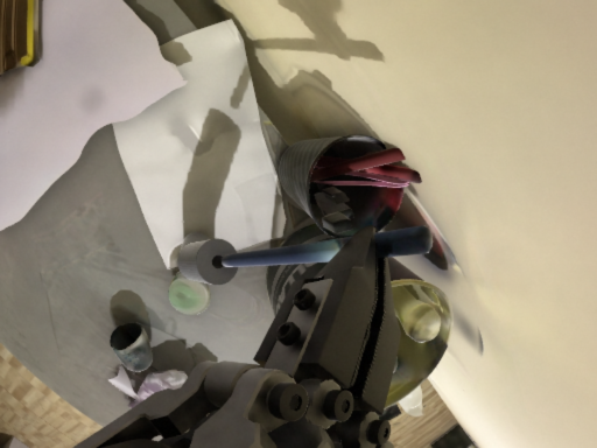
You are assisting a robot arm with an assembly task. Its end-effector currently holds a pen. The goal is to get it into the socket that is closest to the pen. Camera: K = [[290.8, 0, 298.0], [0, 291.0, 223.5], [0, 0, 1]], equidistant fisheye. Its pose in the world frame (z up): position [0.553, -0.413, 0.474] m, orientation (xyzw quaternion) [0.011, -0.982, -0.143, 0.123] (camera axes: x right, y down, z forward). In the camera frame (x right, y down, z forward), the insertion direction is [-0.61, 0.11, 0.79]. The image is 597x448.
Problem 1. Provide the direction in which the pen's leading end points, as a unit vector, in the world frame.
[0.41, 0.39, -0.82]

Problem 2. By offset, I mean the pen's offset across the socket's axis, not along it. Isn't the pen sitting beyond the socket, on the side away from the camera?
Yes

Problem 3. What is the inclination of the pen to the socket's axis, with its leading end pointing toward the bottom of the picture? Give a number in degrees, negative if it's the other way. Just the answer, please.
2
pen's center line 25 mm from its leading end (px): [243, 259]

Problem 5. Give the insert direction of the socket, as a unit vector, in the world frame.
[0.40, 0.36, -0.84]
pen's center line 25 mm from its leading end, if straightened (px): [243, 260]
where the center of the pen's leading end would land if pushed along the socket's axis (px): [220, 260]

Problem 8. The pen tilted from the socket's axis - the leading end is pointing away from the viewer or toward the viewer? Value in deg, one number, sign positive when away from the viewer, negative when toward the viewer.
-1
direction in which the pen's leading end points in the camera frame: [-0.62, 0.14, 0.77]
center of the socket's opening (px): [218, 261]

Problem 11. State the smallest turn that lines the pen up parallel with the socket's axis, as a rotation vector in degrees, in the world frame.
[-2, 1, 0]
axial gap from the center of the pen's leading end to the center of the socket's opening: 10.3 mm

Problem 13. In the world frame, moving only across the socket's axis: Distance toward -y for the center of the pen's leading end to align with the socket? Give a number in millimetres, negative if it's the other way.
-0.3
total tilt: 2°
